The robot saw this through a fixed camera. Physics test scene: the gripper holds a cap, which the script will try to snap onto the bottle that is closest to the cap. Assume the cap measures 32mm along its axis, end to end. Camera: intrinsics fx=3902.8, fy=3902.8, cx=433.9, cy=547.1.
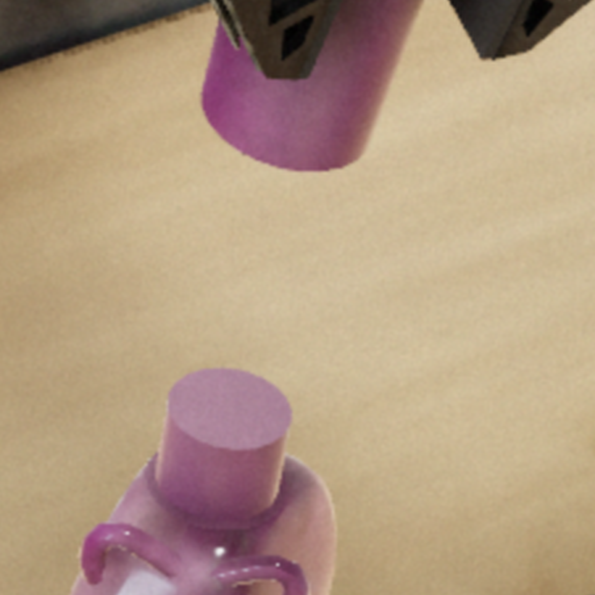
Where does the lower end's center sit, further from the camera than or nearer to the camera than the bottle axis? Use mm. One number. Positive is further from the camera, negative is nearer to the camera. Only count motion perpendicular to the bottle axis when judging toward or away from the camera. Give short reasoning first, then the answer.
Lower end at [284, 121], bottle at [229, 408]
Gap along the axis ≈ 31.4 mm
Pushed straight on, it lands at [235, 398]
Its miss has a component of 10.9 px further from the camera
Scale that way ≈ 6.95 px/mm
Offset = 10.9 / 6.95 = 1.6 mm
Final answer: 1.6
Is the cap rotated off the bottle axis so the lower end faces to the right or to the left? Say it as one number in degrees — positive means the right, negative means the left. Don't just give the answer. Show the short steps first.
Lower end at [284, 121]
10 mm back along its center line: [313, 28]
If it were straight, that would be at [301, 25]
The difference has a component of 11.8 px to the right
At about 11.83 px/mm, that's 11.8 / 11.83 = 1.0 mm
Its top leans asin(1.0 / 10) = 6° that way, so its lower end points to the left
Final answer: -6
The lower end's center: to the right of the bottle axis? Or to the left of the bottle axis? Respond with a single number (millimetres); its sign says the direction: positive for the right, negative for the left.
0.3
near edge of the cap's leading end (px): [275, 172]
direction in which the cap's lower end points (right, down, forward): [-0.27, 0.71, 0.65]
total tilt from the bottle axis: 6°
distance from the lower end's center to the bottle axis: 1.6 mm
